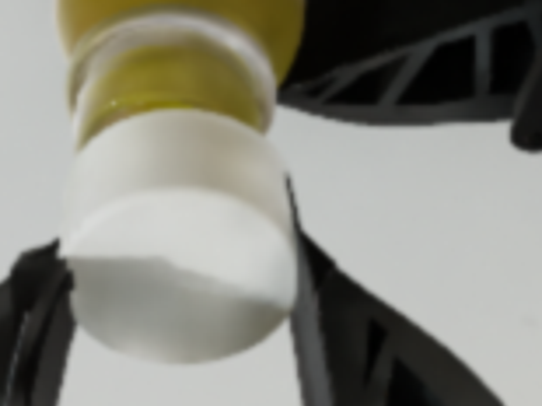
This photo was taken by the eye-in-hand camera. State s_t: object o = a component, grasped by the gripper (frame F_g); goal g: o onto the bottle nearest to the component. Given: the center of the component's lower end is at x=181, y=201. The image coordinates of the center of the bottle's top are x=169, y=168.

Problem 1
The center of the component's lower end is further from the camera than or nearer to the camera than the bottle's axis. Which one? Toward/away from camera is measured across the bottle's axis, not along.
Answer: Nearer
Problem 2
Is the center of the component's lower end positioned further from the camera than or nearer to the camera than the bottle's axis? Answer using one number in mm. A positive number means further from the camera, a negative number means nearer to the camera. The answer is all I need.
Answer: -3.0
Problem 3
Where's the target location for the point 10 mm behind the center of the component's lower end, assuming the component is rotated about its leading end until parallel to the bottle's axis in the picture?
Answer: x=176, y=255
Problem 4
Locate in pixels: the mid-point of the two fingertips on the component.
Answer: x=181, y=207
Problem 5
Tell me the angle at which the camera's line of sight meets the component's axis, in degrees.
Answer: 40
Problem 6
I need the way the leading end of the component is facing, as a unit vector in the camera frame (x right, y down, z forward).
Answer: [-0.06, -0.68, 0.73]
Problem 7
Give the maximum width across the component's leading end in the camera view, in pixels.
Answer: 230
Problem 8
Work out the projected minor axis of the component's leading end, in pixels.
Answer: 176
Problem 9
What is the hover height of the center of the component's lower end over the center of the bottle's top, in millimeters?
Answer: 9.7
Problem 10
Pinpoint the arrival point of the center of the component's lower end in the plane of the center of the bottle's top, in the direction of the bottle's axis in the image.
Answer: x=184, y=153
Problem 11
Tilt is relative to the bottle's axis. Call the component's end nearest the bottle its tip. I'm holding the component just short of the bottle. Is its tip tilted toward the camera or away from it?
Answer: Away from the camera.
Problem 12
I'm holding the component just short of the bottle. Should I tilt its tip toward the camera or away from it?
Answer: Toward the camera.
